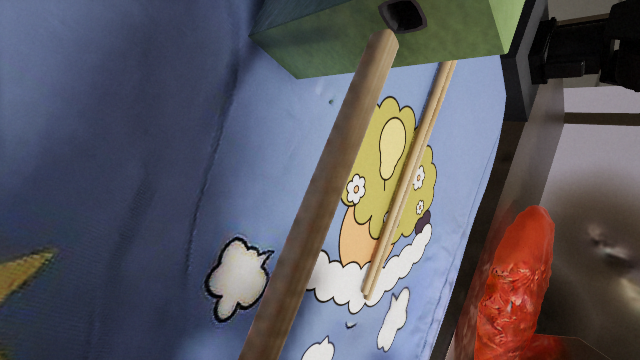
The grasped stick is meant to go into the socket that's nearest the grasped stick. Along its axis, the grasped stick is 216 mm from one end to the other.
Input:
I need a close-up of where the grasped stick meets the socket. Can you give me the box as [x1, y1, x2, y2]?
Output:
[290, 0, 450, 160]
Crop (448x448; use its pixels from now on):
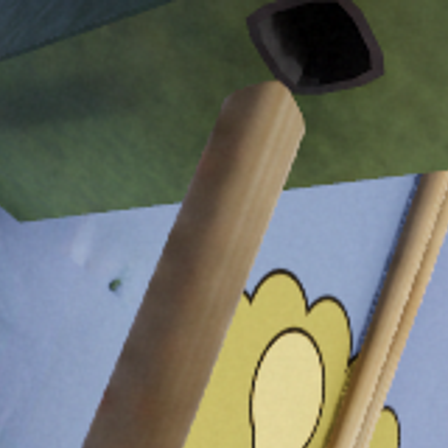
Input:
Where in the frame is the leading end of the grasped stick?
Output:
[268, 106]
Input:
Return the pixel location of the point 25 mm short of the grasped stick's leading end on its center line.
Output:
[175, 340]
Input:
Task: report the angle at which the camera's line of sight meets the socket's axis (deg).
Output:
50°
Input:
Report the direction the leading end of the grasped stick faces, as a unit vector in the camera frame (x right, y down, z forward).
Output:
[0.36, -0.90, 0.25]
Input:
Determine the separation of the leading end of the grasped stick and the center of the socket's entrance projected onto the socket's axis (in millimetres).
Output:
4.6 mm
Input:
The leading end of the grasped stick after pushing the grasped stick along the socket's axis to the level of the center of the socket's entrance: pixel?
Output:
[285, 63]
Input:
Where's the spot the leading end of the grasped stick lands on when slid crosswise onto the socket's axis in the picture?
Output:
[297, 90]
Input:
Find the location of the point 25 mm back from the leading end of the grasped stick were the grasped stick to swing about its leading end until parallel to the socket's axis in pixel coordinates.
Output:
[169, 351]
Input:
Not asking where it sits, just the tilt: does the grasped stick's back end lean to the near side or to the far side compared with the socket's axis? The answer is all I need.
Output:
Near side
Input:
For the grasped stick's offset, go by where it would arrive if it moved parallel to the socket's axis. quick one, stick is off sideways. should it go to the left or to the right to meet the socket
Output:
to the right
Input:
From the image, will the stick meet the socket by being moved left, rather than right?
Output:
No
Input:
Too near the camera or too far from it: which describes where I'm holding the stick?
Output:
Too far from it.
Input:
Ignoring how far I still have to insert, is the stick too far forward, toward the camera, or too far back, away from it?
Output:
It's too far back.
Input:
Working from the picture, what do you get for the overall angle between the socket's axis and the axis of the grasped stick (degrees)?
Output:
6°
